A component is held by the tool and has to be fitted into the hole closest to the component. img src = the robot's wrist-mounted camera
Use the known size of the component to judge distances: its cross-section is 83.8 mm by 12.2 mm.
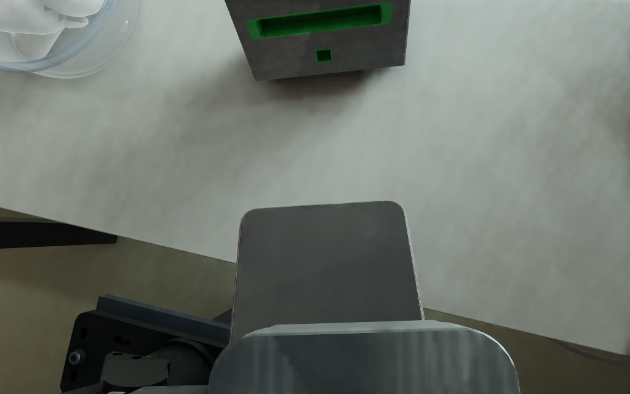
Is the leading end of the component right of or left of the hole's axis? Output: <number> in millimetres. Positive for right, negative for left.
-0.4
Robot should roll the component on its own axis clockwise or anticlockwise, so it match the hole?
anticlockwise
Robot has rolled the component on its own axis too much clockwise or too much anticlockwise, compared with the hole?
clockwise
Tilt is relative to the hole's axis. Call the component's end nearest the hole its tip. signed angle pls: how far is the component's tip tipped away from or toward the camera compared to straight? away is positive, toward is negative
+6°
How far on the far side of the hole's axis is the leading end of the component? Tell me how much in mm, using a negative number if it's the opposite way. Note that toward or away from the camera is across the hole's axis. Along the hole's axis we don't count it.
-4.9
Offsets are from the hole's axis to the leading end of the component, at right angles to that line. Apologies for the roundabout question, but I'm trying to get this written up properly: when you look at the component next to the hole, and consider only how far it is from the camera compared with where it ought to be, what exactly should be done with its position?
Move it farther from the camera
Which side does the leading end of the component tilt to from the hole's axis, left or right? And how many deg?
1° left
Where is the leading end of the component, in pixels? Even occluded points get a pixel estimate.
[322, 208]
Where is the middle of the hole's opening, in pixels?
[318, 21]
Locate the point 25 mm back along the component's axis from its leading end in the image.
[323, 252]
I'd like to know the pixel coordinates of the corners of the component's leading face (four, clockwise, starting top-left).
[248, 206], [396, 197], [394, 209], [252, 218]
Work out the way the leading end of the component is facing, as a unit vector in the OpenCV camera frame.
[-0.02, -0.84, 0.54]
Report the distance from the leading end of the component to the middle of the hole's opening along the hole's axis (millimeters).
145.0
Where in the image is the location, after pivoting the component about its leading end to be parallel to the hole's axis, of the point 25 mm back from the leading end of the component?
[323, 254]
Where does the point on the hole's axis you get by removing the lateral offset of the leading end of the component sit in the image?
[323, 212]
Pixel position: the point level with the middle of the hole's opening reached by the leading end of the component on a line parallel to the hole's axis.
[318, 15]
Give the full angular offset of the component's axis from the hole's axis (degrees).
6
